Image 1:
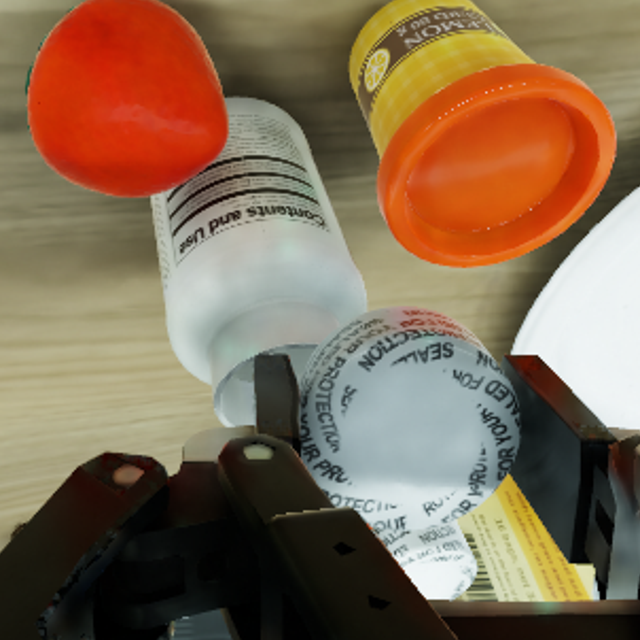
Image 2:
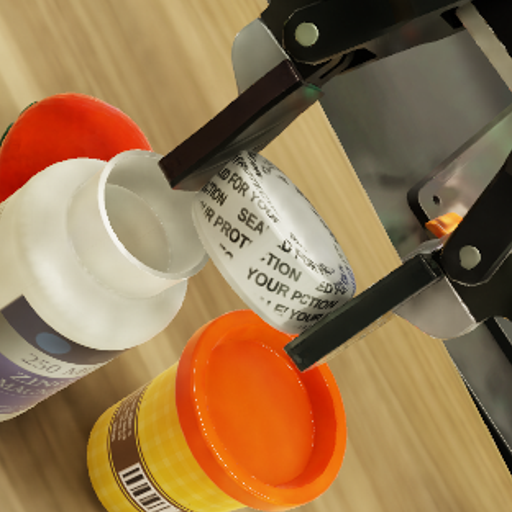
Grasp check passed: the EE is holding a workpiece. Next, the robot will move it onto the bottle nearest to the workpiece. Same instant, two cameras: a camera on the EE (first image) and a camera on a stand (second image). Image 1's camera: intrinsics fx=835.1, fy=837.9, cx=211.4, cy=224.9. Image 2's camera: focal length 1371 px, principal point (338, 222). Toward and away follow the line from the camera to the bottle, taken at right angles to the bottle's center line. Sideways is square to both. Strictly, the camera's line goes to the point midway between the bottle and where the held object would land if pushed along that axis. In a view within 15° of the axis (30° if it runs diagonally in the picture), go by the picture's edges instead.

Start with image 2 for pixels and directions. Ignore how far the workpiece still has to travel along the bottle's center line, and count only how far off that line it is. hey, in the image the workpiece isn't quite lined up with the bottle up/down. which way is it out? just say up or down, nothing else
down
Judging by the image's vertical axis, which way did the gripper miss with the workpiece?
Down
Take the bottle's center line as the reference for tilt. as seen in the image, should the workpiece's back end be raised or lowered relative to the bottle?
it should be lowered.
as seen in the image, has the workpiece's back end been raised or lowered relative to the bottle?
it's been raised.
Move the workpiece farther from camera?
No
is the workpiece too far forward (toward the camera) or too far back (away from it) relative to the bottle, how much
too far back, 5 mm
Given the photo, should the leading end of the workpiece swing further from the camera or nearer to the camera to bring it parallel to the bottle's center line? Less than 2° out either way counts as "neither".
further
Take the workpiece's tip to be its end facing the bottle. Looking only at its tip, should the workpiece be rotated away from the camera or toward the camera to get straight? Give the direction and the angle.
Away from the camera, 27°
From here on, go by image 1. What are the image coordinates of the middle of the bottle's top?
(287, 394)
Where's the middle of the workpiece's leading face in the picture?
(397, 394)
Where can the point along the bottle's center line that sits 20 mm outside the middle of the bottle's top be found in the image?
(309, 478)
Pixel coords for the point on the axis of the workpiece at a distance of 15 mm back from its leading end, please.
(411, 432)
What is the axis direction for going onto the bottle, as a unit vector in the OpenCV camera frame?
[-0.14, -0.65, 0.75]
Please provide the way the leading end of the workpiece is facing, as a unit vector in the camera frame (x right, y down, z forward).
[0.04, -0.27, 0.96]
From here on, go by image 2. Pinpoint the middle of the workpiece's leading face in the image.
(245, 268)
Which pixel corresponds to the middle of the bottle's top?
(158, 213)
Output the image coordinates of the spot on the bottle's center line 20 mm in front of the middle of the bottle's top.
(214, 175)
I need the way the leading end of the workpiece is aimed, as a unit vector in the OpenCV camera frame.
[-0.77, 0.60, 0.21]
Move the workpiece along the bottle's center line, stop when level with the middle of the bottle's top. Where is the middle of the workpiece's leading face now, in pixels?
(221, 282)
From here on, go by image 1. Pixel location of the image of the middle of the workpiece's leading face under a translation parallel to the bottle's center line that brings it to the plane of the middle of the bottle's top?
(383, 360)
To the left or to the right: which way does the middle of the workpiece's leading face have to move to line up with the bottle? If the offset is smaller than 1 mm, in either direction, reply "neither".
left
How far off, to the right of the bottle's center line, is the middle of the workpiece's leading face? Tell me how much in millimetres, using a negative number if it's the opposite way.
21
